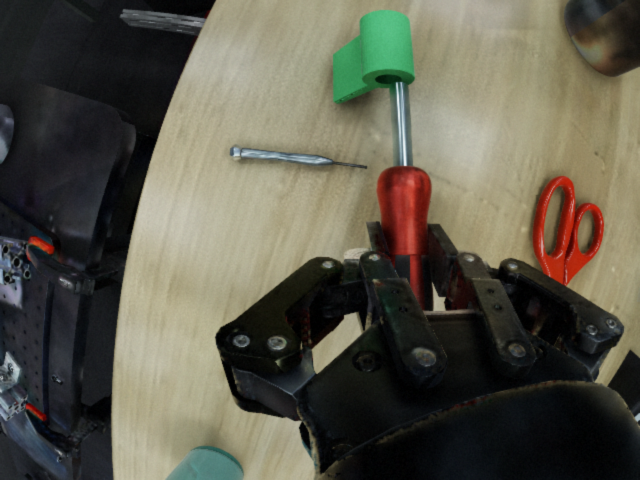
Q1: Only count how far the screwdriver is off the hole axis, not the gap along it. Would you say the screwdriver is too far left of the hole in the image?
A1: No
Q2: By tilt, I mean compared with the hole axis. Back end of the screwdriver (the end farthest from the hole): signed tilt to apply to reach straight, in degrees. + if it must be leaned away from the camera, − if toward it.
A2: 7°
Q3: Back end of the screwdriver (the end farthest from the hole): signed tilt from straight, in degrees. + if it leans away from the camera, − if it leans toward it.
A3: -7°
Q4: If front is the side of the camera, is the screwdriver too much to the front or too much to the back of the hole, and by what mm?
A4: Too much to the back, 6.3 mm.
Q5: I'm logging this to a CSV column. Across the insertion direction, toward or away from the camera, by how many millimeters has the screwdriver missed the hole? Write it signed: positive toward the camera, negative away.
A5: -6.3
